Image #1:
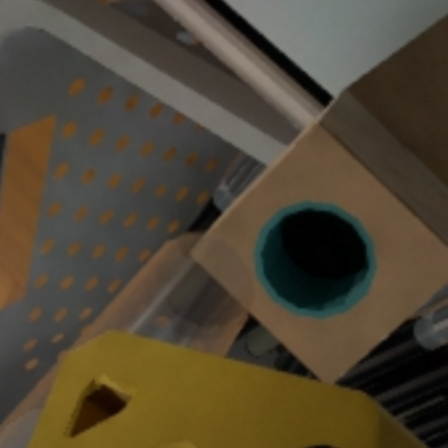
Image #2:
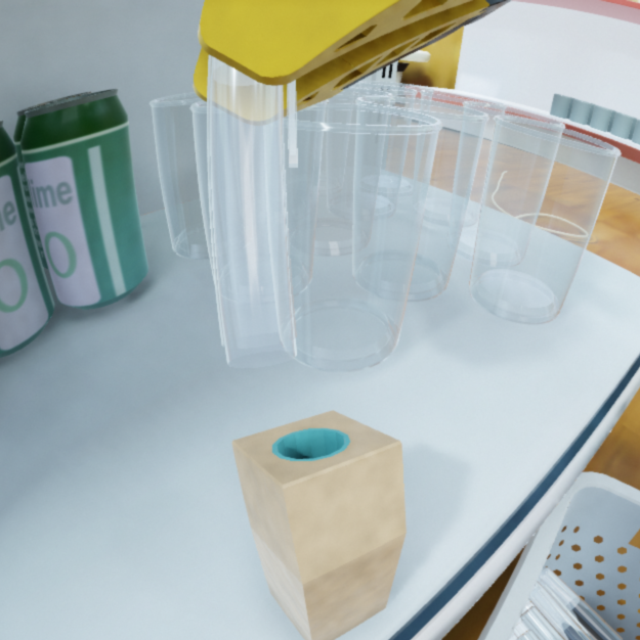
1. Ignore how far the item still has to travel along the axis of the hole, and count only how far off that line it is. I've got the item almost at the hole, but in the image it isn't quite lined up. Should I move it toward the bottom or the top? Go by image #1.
bottom

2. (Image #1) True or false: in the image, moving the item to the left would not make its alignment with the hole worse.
False

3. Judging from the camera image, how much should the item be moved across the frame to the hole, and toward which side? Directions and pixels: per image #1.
8.7 mm toward the right
